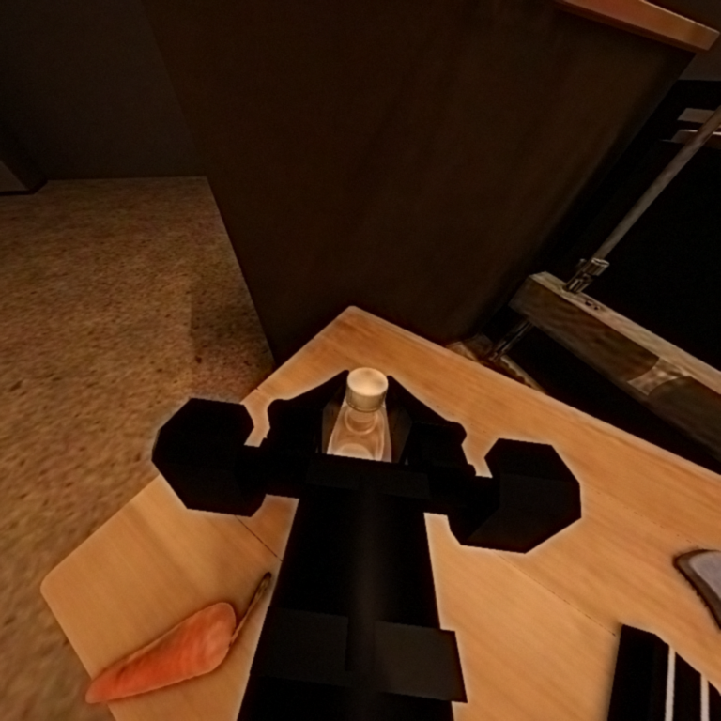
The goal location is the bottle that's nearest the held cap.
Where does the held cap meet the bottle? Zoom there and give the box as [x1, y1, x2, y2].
[330, 350, 430, 450]
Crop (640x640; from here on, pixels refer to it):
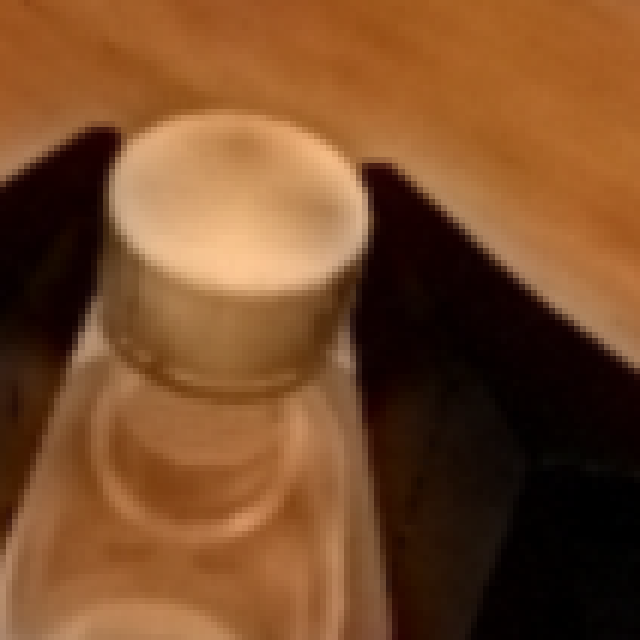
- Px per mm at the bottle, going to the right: 7.6
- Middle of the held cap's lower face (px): x=220, y=304
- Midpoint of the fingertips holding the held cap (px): x=251, y=168
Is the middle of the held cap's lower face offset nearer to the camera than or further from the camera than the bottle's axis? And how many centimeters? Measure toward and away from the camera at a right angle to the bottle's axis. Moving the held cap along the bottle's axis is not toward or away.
Further, 0.46 cm
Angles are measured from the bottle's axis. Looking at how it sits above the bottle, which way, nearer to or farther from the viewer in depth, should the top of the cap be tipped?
Toward the viewer
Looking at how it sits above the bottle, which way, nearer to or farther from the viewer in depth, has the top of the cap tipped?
Away from the viewer
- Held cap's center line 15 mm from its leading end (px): x=235, y=217
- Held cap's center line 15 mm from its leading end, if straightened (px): x=231, y=241
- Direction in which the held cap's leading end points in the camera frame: [-0.10, 0.79, 0.60]
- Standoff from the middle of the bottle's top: 1.15 cm
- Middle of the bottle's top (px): x=205, y=377
